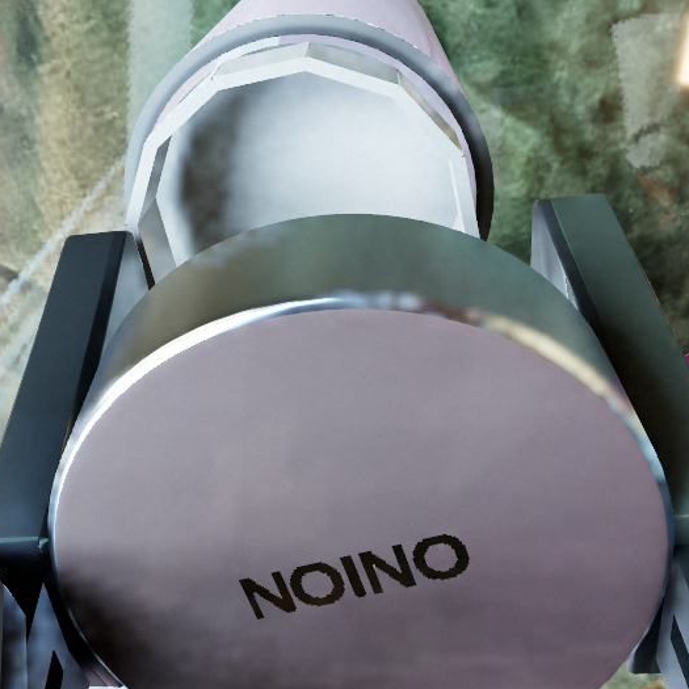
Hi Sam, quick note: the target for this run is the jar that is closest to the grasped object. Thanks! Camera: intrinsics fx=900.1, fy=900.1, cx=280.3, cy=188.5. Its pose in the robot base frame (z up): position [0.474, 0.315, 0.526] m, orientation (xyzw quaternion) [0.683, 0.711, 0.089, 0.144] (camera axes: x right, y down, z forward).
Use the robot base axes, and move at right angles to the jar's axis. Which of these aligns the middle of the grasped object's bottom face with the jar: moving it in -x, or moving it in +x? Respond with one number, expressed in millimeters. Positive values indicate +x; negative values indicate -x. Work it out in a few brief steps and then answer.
Move right ≈ -6.3 mm, along [0.03, 1.00, 0.00]
Move away from the camera ≈ -8.6 mm, along [1.00, -0.03, 0.00]
x: -6.3 × 0.03 + -8.6 × 1.0 = -8.8 mm
So: -8.8
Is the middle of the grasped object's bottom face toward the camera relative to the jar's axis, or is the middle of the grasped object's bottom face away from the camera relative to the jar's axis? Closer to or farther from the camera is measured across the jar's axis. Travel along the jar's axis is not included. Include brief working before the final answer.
Leading end at [350, 451], jar at [300, 234]
Gap along the axis ≈ 25.2 mm
Pushed straight on, it lands at [353, 312]
Its miss has a component of 73.9 px away from the camera
Scale that way ≈ 8.55 px/mm
Offset = 73.9 / 8.55 = 8.6 mm
So: Away
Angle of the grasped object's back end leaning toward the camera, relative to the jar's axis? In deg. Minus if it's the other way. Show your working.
Leading end at [350, 451]
10 mm back along its center line: [354, 544]
If it were straight, that would be at [349, 535]
The difference has a component of 8.7 px away from the camera
At about 11.43 px/mm, that's 8.7 / 11.43 = 0.8 mm
Its back end leans asin(0.8 / 10) = 5° that way, so its leading end points toward the camera
So: -5
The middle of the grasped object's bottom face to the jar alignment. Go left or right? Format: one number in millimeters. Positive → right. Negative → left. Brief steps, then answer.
Leading end at [350, 451], jar at [300, 234]
Gap along the axis ≈ 25.2 mm
Pushed straight on, it lands at [353, 312]
Its miss has a component of 58.8 px right
Scale that way ≈ 9.36 px/mm
Offset = 58.8 / 9.36 = 6.3 mm
So: -6.3
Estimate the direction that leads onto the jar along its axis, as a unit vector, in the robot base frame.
[0.00, 0.00, -1.00]
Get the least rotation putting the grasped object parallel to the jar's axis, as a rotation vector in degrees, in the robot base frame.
[2, -4, 0]
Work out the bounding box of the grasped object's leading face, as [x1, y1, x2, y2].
[90, 211, 621, 641]
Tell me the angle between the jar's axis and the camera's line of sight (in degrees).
22 degrees
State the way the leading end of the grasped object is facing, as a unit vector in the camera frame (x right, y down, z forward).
[0.05, -0.40, 0.92]
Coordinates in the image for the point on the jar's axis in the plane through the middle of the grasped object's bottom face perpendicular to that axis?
[280, 351]
